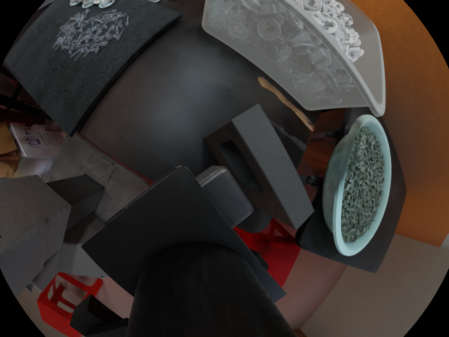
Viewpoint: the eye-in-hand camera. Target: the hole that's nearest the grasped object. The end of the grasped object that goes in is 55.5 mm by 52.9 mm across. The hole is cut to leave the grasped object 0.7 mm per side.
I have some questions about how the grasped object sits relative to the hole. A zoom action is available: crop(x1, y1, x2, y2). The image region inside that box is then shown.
crop(170, 110, 300, 240)
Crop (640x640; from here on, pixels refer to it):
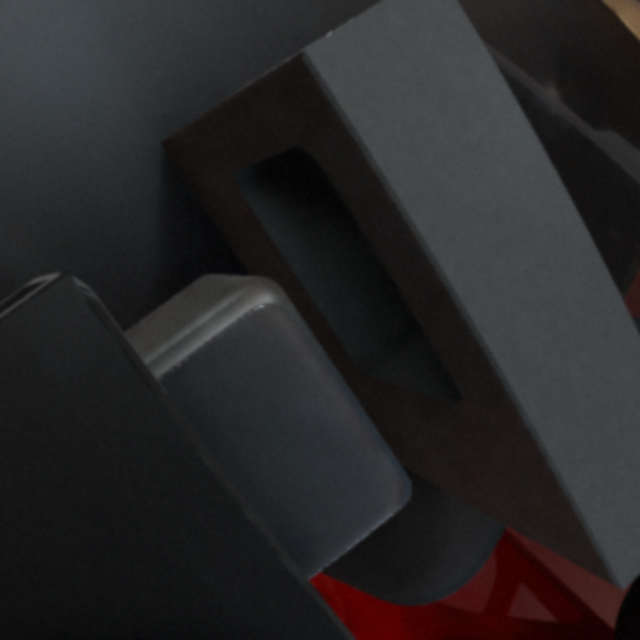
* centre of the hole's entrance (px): (338, 279)
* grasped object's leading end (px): (311, 373)
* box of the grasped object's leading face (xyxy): [210, 266, 430, 499]
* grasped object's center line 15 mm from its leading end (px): (253, 418)
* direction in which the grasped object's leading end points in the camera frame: [0.78, -0.59, 0.21]
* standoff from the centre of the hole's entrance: 14 mm
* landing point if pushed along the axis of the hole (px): (362, 333)
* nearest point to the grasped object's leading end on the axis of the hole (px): (283, 321)

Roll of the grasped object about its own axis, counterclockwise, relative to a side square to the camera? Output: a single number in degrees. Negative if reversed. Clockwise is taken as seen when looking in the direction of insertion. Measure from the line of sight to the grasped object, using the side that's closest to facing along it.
-19

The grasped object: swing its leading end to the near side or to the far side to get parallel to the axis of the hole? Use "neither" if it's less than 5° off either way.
neither

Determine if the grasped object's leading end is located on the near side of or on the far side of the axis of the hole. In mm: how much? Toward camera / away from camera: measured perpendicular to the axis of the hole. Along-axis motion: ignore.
11 mm to the far side

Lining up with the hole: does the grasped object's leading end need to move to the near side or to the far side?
near side
